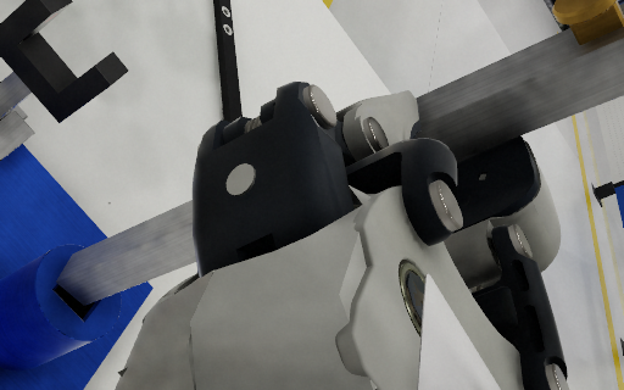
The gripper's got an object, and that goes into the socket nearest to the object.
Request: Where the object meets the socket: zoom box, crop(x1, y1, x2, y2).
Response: crop(30, 220, 170, 360)
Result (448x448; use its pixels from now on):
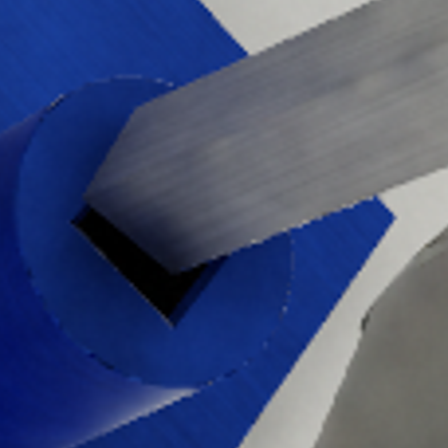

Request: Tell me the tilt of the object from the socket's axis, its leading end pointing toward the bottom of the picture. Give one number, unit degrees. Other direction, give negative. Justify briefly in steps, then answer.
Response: Leading end at [153, 191]
30 mm back along its center line: [335, 114]
If it were straight, that would be at [329, 97]
The difference has a component of 18.3 px toward the bottom of the picture
At about 9.64 px/mm, that's 18.3 / 9.64 = 1.9 mm
Its back end leans asin(1.9 / 30) = 4° that way, so its leading end points toward the top of the picture
Answer: -4

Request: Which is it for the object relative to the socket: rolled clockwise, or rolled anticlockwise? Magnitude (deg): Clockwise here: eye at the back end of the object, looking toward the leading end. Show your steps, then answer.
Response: Across its leading end, its midline runs from [107, 151] to [198, 230]
Matched to the socket, that would run from [112, 144] to [194, 237]
So it's rolled about 9° anticlockwise
Answer: Anticlockwise, 9°

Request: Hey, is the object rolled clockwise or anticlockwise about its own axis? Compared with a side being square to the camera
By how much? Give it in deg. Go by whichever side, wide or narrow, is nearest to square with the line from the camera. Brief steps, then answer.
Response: Across its leading end, its midline runs from [107, 151] to [198, 230]
Square to the camera, that would run from [128, 133] to [178, 249]
So it's rolled about 31° anticlockwise
Answer: Anticlockwise, 31°
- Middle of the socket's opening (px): [161, 228]
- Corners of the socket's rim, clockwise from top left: [151, 136], [241, 232], [172, 322], [76, 222]
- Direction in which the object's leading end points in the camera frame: [-0.80, 0.33, 0.51]
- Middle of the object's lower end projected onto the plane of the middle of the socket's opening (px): [146, 194]
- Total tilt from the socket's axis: 4°
